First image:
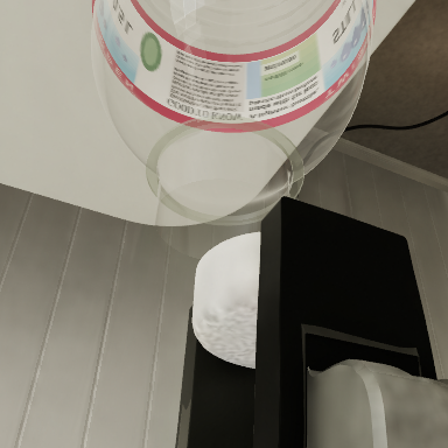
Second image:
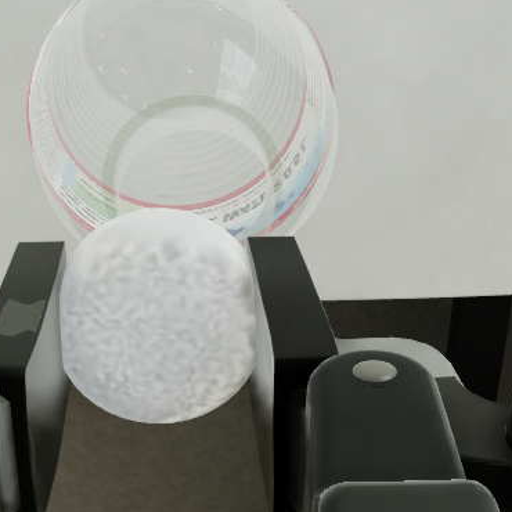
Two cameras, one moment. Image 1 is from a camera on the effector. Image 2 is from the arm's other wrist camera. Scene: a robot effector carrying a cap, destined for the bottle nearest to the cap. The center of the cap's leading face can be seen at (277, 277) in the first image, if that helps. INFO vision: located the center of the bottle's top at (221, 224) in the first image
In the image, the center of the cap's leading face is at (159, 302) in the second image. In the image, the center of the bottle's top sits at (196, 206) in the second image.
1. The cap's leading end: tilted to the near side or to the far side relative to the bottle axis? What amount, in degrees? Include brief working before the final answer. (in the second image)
Leading end at (159, 302)
10 mm back along its center line: (158, 333)
If it were straight, that would be at (160, 335)
The difference has a component of 1.9 px to the near side
At about 6.73 px/mm, that's 1.9 / 6.73 = 0.3 mm
Its tail end leans asin(0.3 / 10) = 2° that way, so its leading end points to the far side
Answer: Far side, 2°
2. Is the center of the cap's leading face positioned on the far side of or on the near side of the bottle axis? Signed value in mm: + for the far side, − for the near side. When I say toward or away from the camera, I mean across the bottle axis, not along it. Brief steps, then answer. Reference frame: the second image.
The second image: leading end at (159, 302), bottle at (196, 206)
The first image: leading end at (277, 277), bottle at (221, 224)
Let g be the gap along the axis, d the offset away from the second image's camera, and s the offset to the right in the second image
s ≈ -6.1 mm
In the second image it looks 12.6 mm out along the axis: 0.33 g + 0.94 d + 0.07 s = 12.6
In the first image it looks 8.7 mm out along the axis: 0.8 g + 0.19 d - 0.58 s = 8.7
Solving: g = 3.4 mm, d = 12.6 mm
Answer: +12.6
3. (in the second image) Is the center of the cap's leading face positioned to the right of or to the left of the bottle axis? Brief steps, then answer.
Leading end at (159, 302), bottle at (196, 206)
Gap along the axis ≈ 3.5 mm
Pushed straight on, it lands at (159, 291)
Its miss has a component of 42.8 px left
Scale that way ≈ 7.01 px/mm
Offset = 42.8 / 7.01 = 6.1 mm
Answer: Left
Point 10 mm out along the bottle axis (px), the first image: (219, 277)
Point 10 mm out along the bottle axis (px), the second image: (200, 232)
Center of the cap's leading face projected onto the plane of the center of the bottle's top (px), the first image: (276, 260)
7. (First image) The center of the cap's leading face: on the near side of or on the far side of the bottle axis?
Far side
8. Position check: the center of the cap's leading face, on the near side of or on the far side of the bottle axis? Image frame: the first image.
Far side
